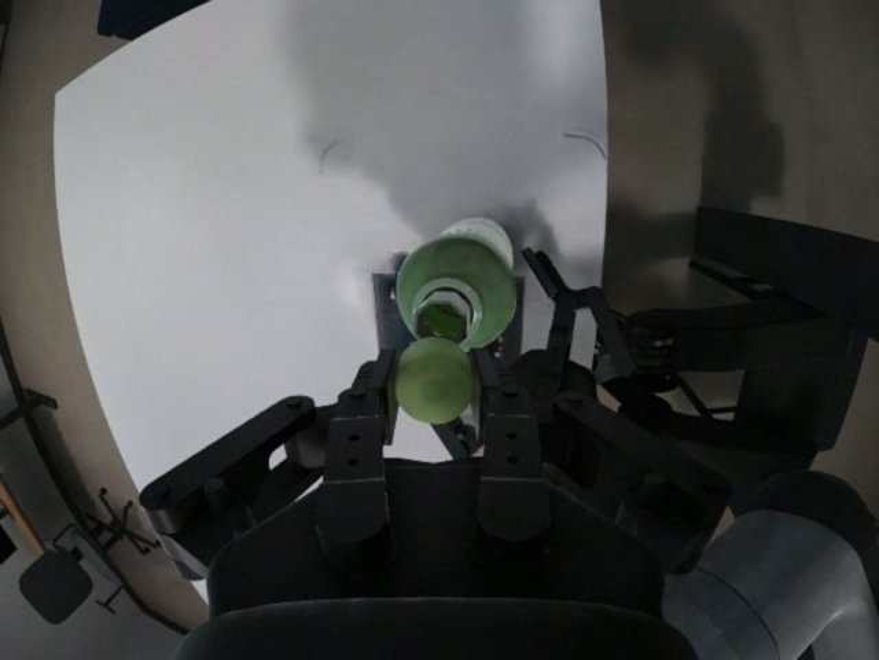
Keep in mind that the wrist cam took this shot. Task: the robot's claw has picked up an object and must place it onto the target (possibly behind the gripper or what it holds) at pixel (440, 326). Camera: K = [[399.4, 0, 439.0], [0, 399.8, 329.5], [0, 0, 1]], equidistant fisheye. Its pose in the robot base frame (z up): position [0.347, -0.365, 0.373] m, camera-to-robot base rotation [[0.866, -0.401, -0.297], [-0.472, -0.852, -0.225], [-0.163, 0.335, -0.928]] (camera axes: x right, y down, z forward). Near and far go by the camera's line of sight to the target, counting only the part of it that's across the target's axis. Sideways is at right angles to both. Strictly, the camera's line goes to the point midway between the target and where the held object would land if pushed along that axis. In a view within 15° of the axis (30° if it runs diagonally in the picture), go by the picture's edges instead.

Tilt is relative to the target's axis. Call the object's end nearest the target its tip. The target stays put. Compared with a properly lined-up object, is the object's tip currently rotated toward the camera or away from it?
The tip is rotated 6° away from the camera.
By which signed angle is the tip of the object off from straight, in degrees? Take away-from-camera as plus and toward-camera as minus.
+6°
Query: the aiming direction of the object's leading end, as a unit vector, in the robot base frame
[-0.17, 0.03, -0.98]
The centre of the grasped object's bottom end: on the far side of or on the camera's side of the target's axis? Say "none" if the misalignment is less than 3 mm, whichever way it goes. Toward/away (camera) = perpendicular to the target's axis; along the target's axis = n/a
Far side
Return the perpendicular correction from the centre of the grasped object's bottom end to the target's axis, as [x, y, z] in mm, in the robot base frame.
[6.9, 12.6, 0.0]
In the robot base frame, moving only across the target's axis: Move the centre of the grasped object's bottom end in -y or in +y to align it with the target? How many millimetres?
+y, 12.6 mm
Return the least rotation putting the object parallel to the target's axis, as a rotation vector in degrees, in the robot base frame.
[-2, -10, 0]
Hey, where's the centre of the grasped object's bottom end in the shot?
(434, 371)
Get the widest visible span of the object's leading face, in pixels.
73 px
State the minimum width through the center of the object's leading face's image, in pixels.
67 px
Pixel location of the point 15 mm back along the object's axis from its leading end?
(434, 387)
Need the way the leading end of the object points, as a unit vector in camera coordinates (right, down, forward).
[-0.01, -0.29, 0.96]
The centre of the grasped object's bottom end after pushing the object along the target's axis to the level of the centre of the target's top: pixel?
(440, 357)
